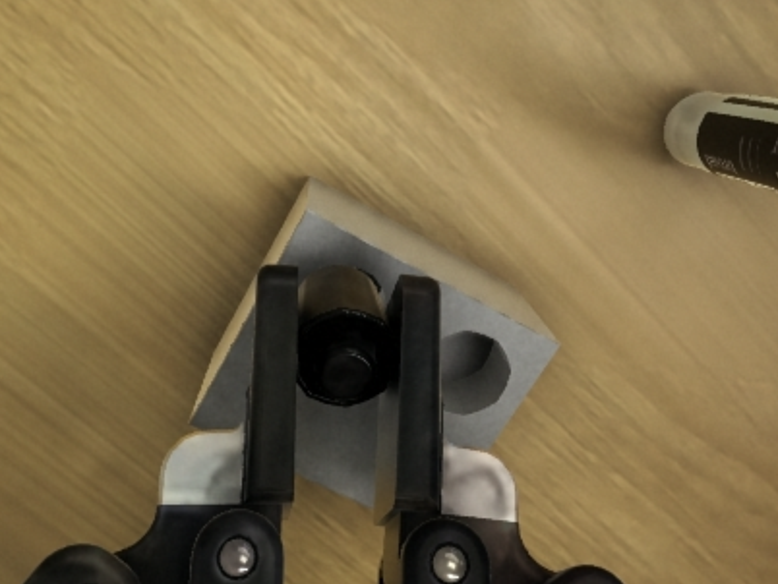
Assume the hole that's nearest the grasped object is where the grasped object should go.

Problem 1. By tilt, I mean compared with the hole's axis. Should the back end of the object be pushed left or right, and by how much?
Left, 1.8°

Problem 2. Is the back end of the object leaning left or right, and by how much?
Right, 1.8°

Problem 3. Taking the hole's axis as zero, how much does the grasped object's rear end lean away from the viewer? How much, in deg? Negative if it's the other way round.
5.3

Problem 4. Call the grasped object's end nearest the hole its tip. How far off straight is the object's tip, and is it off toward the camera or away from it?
5.3°, toward the camera

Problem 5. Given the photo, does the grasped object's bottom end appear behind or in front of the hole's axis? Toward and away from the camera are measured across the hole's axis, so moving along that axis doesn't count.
In front
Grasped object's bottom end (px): x=337, y=303
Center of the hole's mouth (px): x=340, y=309
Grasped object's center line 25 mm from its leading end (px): x=345, y=367
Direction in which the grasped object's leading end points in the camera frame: [-0.07, -0.39, 0.92]
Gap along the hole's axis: 7 mm
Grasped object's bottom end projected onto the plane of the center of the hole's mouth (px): x=336, y=291
